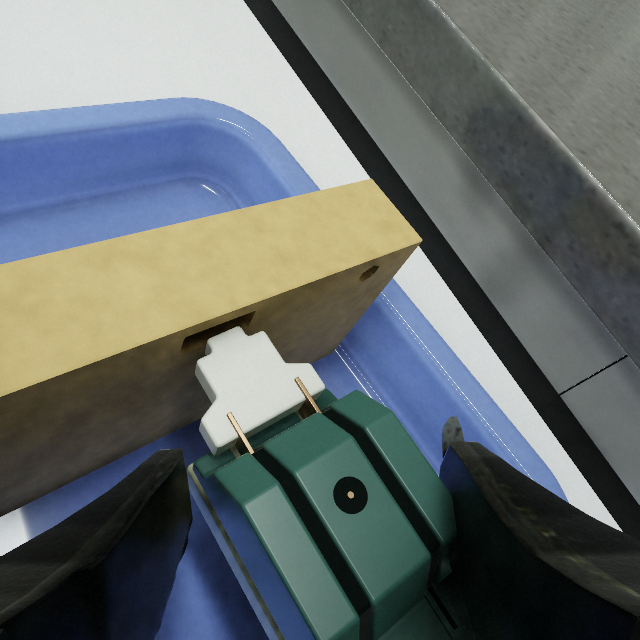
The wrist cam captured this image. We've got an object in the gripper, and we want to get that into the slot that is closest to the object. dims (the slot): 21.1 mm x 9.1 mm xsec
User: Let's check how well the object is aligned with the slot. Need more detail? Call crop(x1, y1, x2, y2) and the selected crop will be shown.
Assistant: crop(90, 260, 380, 550)
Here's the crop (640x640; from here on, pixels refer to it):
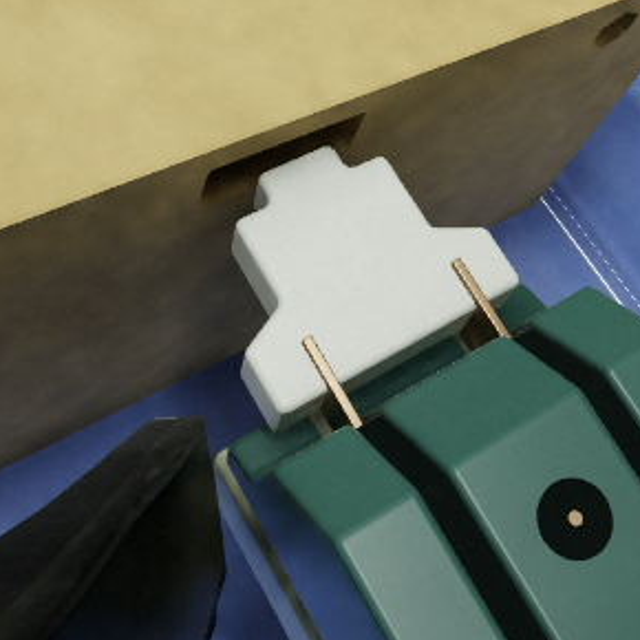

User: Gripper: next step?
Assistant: Roll the object 7° clockwise, as seen from its rear end. Move the object 3.3 mm closer to the camera. Then guide it straight in.

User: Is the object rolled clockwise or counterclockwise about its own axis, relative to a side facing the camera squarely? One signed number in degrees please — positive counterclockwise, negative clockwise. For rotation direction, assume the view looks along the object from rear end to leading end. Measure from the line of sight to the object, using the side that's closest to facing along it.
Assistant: -20

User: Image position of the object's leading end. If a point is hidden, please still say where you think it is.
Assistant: [290, 173]

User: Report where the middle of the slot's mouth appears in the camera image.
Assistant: [283, 160]

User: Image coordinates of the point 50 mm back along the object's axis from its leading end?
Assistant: [519, 545]

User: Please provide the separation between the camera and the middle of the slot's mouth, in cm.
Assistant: 13.5 cm

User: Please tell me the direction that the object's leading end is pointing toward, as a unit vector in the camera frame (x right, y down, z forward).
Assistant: [-0.55, -0.79, 0.29]

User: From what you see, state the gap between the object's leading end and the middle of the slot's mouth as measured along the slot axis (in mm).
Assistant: 0.6 mm

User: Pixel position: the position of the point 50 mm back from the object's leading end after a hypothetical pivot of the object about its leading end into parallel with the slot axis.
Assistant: [525, 541]

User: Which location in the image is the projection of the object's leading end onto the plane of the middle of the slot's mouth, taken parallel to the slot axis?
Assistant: [287, 169]
